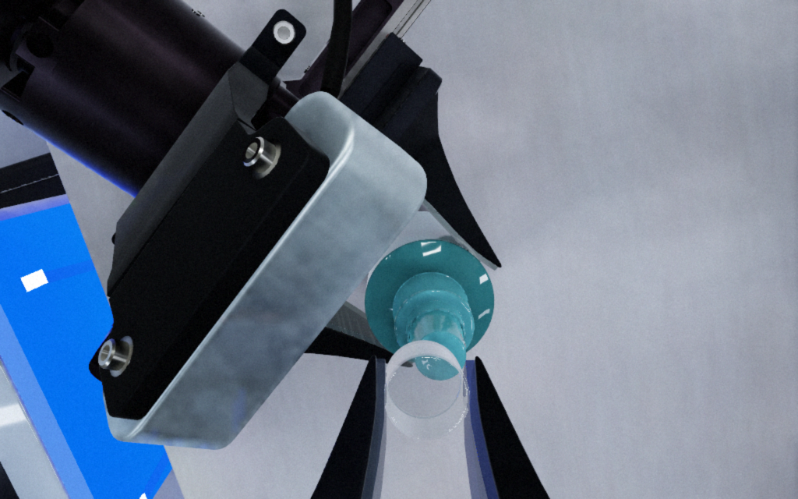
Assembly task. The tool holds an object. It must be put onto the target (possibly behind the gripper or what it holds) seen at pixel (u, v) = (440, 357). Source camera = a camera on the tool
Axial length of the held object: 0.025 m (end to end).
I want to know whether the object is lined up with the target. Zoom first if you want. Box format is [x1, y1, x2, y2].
[310, 260, 520, 470]
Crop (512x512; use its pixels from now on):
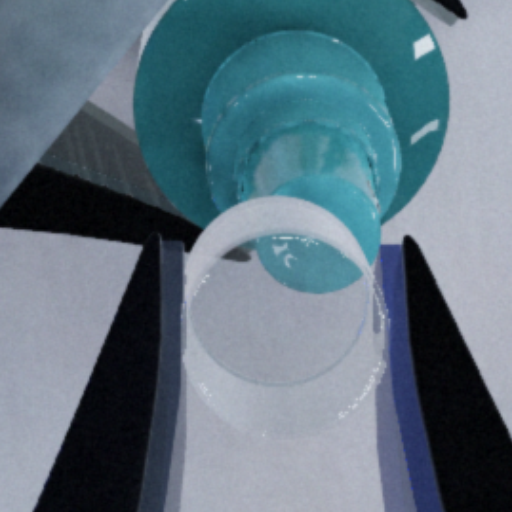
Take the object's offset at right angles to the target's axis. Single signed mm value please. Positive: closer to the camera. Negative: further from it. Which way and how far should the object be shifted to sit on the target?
3
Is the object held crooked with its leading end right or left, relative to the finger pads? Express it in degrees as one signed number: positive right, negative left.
0
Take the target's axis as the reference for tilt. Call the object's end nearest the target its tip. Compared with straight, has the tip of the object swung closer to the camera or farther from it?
farther
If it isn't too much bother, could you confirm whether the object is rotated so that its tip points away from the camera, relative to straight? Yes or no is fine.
Yes
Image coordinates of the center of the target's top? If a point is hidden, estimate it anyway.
(318, 236)
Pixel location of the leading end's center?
(276, 290)
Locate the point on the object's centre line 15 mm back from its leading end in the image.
(281, 315)
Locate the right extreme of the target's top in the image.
(383, 228)
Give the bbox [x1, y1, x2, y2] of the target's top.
[253, 176, 381, 296]
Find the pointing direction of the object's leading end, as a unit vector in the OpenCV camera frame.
[0.01, 0.06, 1.00]
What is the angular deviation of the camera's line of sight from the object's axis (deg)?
9
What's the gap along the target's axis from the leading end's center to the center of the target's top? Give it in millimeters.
6 mm
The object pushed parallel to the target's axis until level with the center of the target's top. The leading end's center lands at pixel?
(274, 265)
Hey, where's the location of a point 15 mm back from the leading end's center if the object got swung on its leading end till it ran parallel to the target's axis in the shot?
(283, 358)
